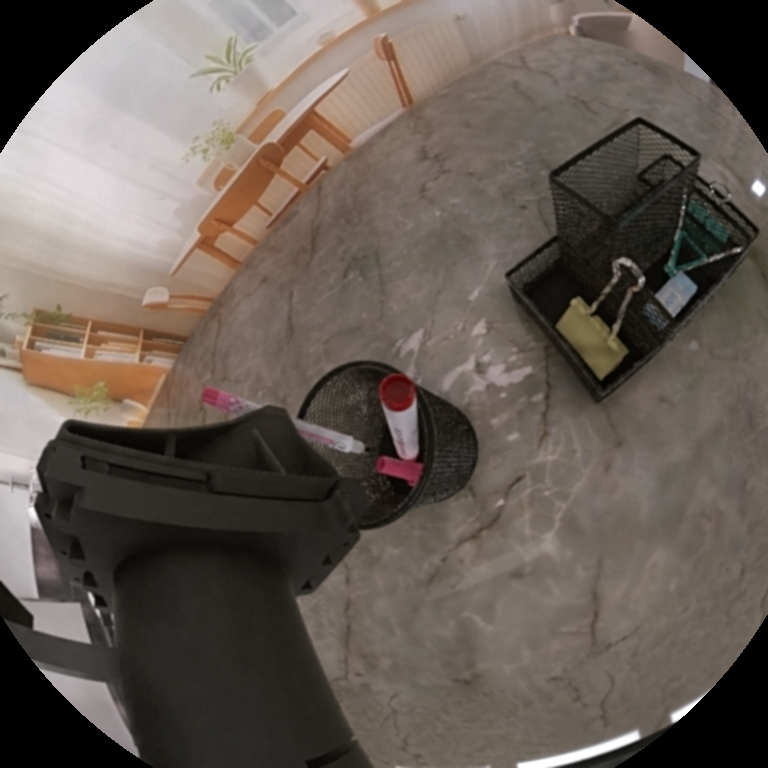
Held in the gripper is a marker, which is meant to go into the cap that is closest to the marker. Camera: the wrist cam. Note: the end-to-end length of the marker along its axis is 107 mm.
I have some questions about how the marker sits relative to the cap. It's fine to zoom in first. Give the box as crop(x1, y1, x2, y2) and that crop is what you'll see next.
crop(320, 400, 420, 500)
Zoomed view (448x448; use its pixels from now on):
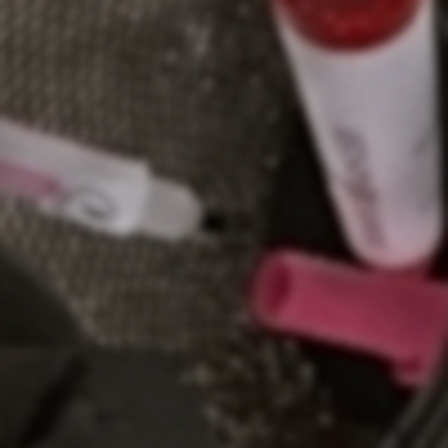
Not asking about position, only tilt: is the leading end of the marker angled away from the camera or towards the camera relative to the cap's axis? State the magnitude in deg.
towards, 2°
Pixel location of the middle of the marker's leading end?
[227, 228]
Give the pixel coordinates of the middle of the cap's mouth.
[271, 287]
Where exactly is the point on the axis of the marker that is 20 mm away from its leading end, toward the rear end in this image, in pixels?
[100, 190]
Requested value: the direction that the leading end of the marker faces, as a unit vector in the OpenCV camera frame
[0.84, 0.35, 0.41]
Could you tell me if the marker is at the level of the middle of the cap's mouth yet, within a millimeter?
no
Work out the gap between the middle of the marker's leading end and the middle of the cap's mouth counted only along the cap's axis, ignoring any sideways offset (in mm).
9.4 mm
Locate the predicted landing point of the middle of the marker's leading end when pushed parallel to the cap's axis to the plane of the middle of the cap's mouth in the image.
[283, 243]
